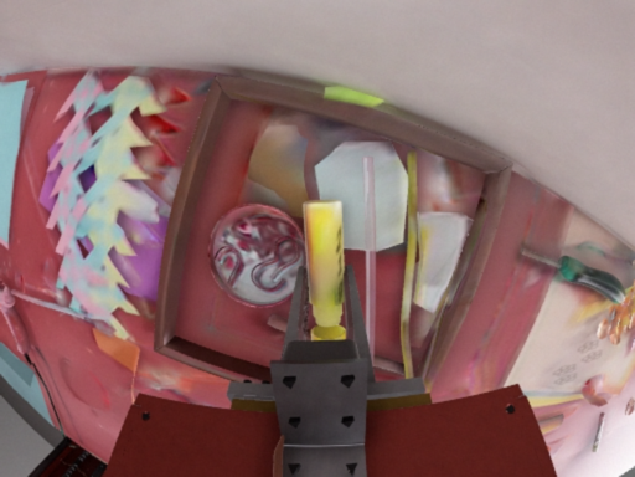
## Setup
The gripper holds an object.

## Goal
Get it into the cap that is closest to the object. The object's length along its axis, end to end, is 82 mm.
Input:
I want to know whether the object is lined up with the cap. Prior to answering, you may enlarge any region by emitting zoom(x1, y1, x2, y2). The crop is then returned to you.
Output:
zoom(270, 200, 450, 380)
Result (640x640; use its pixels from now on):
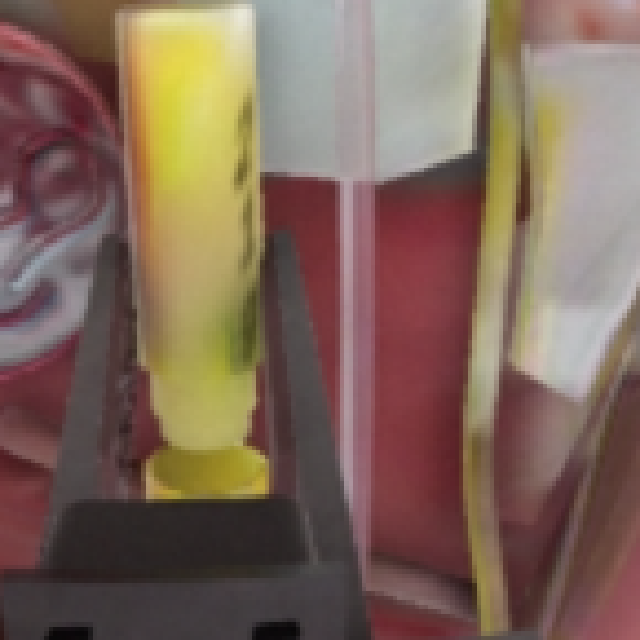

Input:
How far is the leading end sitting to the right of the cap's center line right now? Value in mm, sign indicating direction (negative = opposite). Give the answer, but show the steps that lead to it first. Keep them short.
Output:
Leading end at (205, 430), cap at (206, 466)
Gap along the axis ≈ 7.3 mm
Pushed straight in, it lands at (206, 462)
Its miss has a component of 0.2 px to the right
Scale that way ≈ 5.07 px/mm
Offset = 0.2 / 5.07 = 0.0 mm
Answer: 0.0

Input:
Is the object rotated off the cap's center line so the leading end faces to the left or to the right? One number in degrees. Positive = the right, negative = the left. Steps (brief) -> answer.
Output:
Leading end at (205, 430)
50 mm back along its center line: (193, 182)
If it were straight, that would be at (199, 181)
The difference has a component of 5.9 px to the left
At about 5.54 px/mm, that's 5.9 / 5.54 = 1.1 mm
Its rear end leans asin(1.1 / 50) = 1° that way, so its leading end points to the right
Answer: 1
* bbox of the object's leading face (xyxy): [161, 410, 249, 451]
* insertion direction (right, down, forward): [0.03, 0.98, 0.17]
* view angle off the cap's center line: 61 degrees
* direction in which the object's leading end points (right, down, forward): [0.06, 0.98, 0.19]
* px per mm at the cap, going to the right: 5.1
